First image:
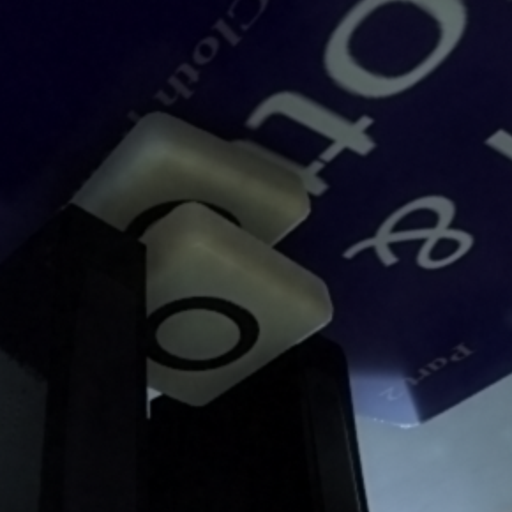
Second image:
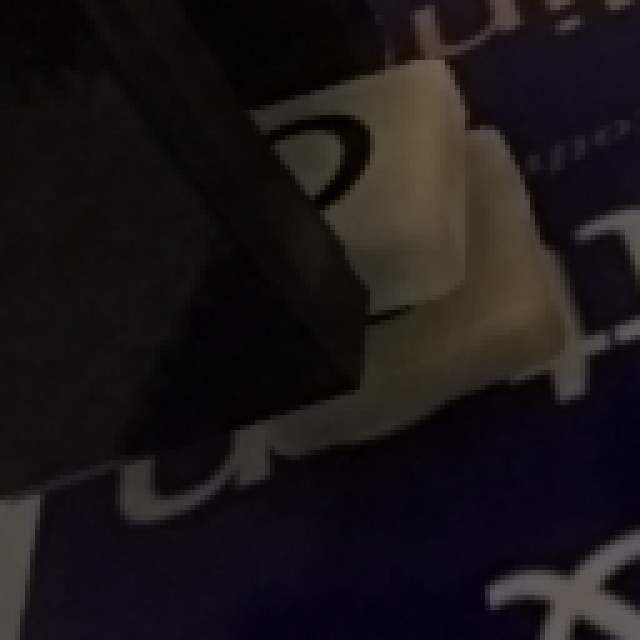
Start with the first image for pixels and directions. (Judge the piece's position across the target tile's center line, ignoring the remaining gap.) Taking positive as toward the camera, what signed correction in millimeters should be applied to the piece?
+2.7 mm
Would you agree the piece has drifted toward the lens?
No
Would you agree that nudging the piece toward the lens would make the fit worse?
No
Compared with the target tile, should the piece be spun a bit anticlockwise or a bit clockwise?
anticlockwise
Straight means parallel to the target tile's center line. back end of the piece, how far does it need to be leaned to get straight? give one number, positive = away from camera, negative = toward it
+6°
